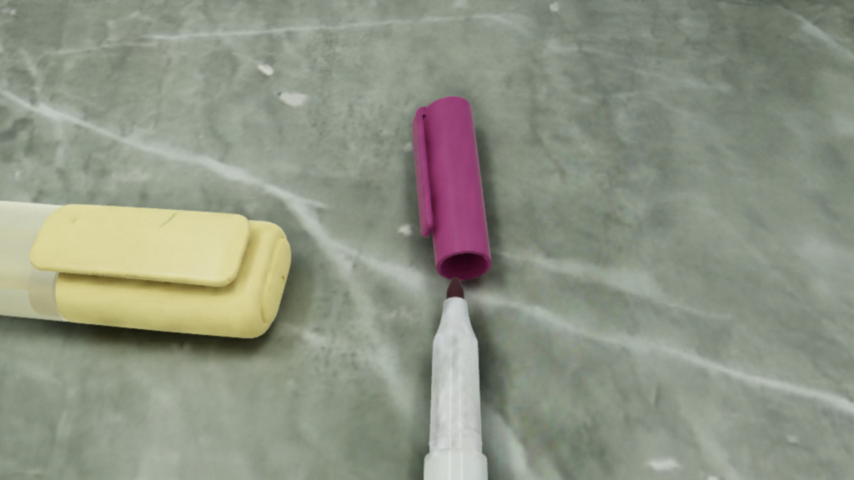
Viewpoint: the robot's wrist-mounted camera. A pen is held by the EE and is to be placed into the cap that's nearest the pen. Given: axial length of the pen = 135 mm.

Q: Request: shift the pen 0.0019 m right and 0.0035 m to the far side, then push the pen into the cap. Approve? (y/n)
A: No. Tilt the pen's rear end 5° right and 4° to the far side, pivoting on its leading end. Then make that move, and slide it straight in.
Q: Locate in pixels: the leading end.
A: (455, 278)
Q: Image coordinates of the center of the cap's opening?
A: (463, 266)
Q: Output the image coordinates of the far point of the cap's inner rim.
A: (465, 279)
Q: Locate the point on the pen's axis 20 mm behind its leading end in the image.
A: (455, 374)
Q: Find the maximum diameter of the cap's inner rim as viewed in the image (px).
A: 48
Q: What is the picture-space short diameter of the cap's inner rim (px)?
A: 25
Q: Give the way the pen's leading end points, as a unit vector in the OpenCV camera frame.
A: [0.02, -0.79, 0.61]
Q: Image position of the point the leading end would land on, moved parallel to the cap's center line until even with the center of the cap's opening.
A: (453, 258)
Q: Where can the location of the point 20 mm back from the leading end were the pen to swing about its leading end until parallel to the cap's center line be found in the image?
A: (466, 376)
